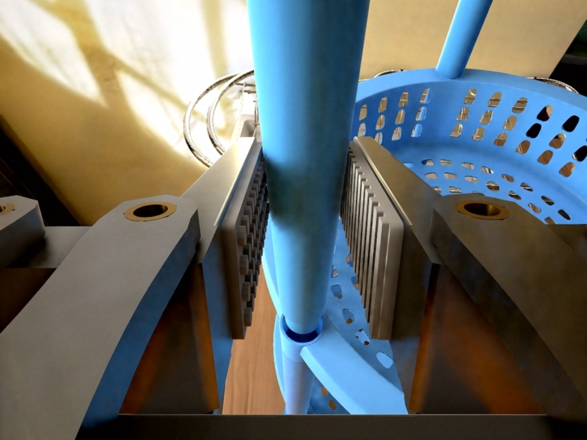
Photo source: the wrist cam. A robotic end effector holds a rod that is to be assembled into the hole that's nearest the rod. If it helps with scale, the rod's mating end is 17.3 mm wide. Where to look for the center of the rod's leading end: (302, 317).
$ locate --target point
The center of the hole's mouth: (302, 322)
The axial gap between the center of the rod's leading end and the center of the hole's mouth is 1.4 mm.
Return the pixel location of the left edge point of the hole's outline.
(282, 321)
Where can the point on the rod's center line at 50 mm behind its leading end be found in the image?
(303, 268)
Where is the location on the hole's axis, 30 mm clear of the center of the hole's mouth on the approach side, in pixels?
(304, 297)
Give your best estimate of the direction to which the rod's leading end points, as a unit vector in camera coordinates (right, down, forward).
[0.01, 0.58, 0.81]
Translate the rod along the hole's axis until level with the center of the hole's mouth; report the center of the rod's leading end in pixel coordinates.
(302, 318)
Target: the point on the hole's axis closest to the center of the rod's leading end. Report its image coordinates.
(302, 321)
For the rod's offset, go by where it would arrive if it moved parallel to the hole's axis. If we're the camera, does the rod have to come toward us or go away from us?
toward us
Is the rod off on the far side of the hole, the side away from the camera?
Yes
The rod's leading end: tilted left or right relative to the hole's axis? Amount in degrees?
Right, 1 degree
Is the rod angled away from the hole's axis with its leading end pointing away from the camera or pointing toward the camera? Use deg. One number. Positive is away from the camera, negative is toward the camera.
0
